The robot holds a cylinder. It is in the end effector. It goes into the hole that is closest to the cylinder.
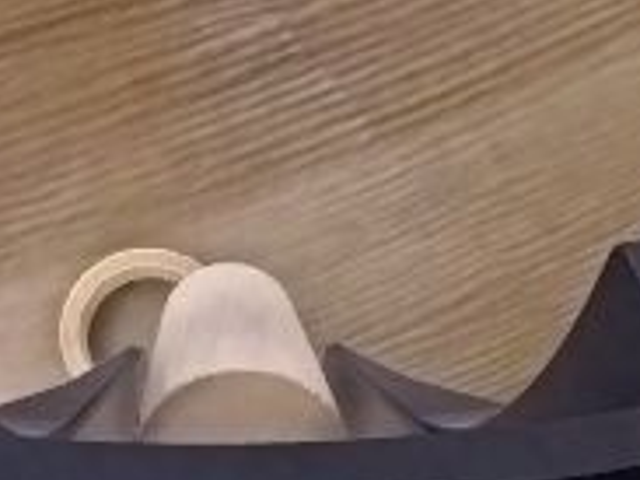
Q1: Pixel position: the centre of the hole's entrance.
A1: (146, 331)
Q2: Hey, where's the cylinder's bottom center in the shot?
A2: (228, 327)
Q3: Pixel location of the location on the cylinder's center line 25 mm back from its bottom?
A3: (230, 354)
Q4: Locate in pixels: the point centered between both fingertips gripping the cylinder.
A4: (230, 366)
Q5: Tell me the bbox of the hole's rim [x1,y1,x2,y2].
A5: [77, 265, 217, 399]
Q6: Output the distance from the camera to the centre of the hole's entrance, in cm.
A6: 23.5 cm
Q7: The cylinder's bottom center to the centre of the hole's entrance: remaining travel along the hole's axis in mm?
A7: Can't tell exactly when looking along the axis: roughly 2 to 27 mm. A side view would help.
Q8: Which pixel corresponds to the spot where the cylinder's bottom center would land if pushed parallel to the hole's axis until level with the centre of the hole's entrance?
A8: (228, 334)
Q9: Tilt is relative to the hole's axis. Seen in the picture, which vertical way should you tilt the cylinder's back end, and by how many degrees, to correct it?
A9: Up, 20°
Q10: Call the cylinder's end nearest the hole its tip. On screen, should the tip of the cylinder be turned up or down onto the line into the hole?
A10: down
